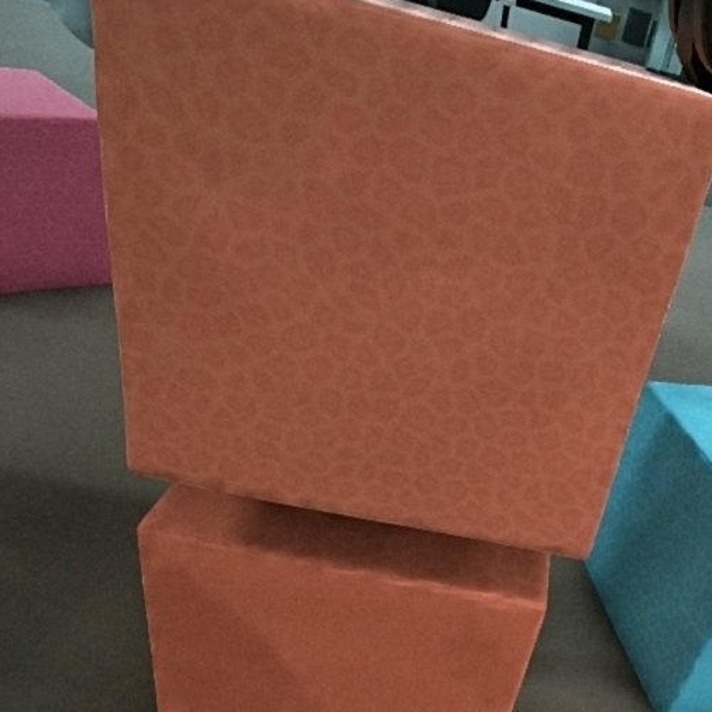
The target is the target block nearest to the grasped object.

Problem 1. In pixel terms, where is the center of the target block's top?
(393, 455)

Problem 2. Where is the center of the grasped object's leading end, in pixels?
(393, 423)

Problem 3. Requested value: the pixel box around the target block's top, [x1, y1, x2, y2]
[135, 342, 562, 614]

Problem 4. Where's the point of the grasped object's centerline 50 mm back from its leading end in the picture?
(443, 88)

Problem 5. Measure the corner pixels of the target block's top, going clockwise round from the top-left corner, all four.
(283, 342), (562, 411), (549, 614), (135, 522)

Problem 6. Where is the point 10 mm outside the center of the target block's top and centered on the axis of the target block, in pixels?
(401, 406)

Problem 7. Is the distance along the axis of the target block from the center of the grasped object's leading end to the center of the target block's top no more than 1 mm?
no

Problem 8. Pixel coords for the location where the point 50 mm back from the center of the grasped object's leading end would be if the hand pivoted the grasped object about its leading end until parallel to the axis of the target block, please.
(443, 91)

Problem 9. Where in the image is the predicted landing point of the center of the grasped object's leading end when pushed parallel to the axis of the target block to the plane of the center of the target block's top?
(386, 469)

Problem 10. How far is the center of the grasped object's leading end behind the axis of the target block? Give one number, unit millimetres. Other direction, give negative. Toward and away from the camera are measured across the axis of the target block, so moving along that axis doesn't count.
-4.9

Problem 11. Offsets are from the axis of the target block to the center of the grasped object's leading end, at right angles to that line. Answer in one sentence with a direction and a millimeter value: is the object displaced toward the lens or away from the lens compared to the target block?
It is displaced 4.9 mm toward the lens.

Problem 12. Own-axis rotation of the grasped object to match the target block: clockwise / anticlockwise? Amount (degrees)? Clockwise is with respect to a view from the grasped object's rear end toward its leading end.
clockwise, 5°

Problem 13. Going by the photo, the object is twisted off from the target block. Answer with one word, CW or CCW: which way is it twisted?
CCW

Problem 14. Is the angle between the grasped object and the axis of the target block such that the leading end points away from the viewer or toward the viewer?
toward

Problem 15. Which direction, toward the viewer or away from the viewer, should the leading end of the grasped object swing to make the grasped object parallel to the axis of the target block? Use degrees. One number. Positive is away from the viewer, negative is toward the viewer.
3
